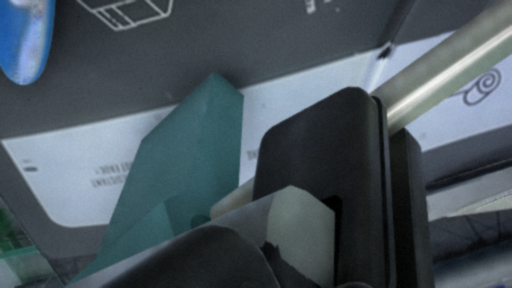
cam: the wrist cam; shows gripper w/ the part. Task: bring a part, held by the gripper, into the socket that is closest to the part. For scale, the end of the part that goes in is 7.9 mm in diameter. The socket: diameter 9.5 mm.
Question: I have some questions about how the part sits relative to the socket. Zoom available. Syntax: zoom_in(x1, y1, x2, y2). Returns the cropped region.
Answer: zoom_in(160, 188, 260, 288)
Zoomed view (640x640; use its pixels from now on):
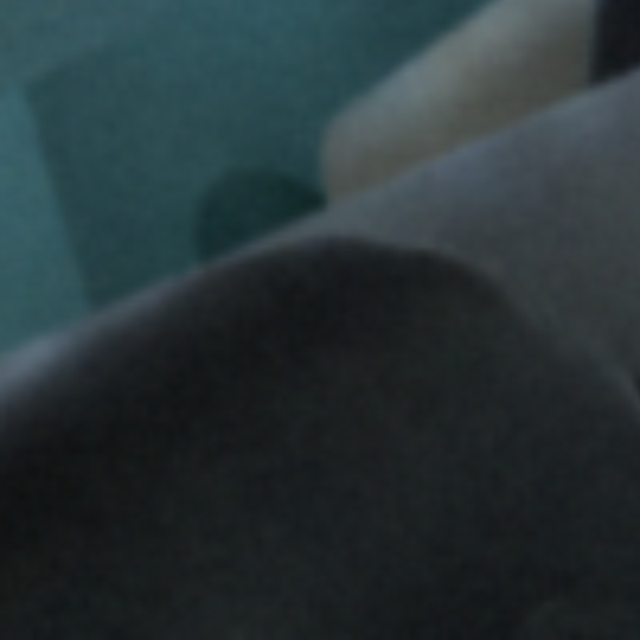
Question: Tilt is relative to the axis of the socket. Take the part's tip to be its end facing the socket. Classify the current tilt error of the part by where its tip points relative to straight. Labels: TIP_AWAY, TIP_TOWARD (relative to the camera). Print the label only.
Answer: TIP_TOWARD
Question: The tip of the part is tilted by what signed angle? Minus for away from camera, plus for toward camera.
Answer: +4°
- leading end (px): (394, 238)
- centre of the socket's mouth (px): (317, 303)
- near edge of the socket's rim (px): (246, 359)
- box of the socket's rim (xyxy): [194, 167, 435, 445]
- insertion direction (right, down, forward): [-0.70, 0.60, 0.39]
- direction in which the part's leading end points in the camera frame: [-0.76, 0.56, 0.33]
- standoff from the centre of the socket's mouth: 3.2 mm
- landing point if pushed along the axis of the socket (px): (321, 297)
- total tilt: 5°
